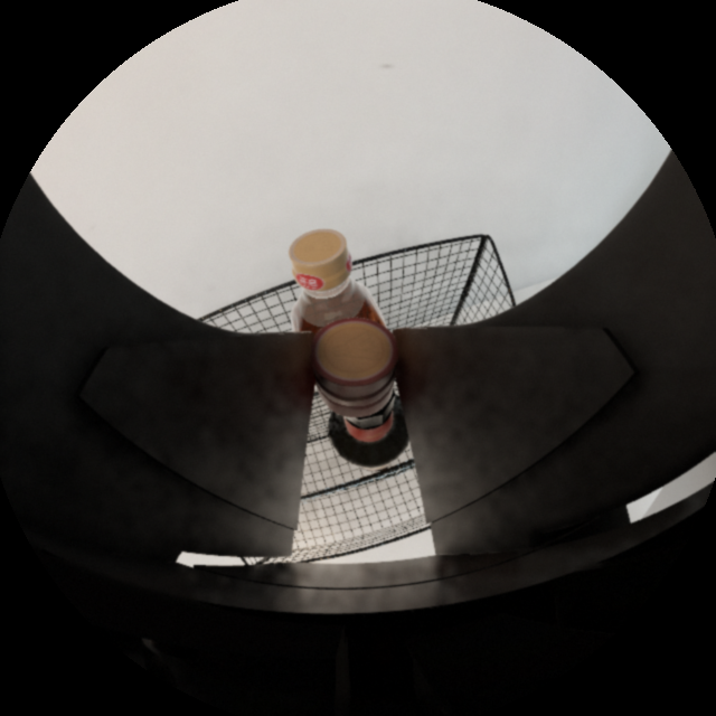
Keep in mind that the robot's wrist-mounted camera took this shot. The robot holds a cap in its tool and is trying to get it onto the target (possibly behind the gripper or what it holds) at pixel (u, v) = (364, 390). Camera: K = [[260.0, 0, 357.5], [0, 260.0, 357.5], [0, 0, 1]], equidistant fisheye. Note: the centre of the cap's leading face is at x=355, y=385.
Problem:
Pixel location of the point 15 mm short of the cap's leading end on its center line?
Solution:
x=354, y=364

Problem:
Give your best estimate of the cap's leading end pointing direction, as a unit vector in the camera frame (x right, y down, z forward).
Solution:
[0.02, 0.62, 0.78]

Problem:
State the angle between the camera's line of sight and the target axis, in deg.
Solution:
19

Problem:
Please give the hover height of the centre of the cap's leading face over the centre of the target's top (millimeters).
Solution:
5

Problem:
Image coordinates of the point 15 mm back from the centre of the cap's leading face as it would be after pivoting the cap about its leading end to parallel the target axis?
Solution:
x=352, y=371

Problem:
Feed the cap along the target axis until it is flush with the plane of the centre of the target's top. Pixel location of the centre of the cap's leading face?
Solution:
x=356, y=389

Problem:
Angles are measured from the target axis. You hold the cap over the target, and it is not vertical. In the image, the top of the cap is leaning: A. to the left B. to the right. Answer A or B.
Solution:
B

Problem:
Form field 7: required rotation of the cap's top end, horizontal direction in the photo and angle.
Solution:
Left, 5°

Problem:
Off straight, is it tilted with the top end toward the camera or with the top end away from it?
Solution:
Top away

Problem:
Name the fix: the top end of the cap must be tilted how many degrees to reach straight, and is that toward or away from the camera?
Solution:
11 degrees toward the camera

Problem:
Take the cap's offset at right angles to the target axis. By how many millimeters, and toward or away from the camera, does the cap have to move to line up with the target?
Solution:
1 mm toward the camera.
